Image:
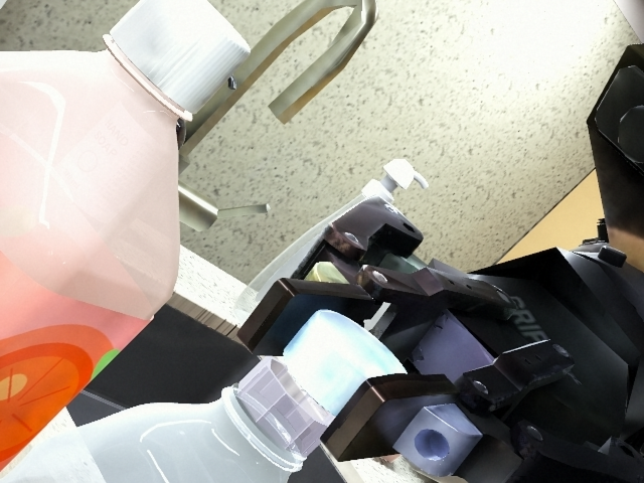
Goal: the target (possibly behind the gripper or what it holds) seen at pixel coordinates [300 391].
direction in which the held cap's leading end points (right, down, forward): [-0.61, 0.76, 0.24]

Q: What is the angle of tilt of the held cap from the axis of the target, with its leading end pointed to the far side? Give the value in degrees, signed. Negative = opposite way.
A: 7
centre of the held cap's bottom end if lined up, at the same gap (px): [320, 372]
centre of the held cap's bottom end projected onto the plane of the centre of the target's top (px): [311, 407]
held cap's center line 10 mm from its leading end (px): [354, 360]

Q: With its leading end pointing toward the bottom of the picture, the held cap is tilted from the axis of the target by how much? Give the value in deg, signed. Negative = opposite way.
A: 6
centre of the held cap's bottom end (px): [331, 388]
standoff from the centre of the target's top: 7.4 mm
